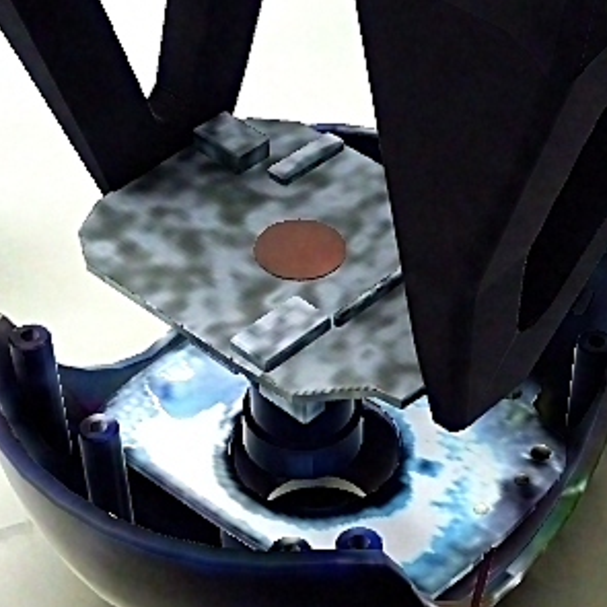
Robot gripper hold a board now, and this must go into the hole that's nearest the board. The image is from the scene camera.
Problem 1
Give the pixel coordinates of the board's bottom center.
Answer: [303, 438]
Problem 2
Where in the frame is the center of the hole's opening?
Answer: [315, 445]
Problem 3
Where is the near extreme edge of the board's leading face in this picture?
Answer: [304, 483]
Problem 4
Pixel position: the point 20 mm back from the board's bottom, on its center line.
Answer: [301, 330]
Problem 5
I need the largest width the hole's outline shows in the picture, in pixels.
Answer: 172
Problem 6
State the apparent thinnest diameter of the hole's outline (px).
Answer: 118
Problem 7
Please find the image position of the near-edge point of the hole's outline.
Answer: [317, 507]
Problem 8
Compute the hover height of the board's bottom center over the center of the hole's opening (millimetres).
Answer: 3
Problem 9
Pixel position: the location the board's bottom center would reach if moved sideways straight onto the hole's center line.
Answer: [314, 427]
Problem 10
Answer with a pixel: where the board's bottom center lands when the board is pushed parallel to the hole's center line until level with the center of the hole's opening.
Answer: [303, 455]
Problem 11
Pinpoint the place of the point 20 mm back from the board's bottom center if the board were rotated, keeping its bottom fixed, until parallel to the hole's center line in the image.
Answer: [298, 323]
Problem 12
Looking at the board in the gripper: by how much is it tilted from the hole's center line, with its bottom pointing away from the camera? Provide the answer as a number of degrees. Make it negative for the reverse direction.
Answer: 4
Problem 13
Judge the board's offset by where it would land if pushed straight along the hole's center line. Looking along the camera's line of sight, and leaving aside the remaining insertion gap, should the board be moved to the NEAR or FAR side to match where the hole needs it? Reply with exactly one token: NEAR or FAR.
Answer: FAR
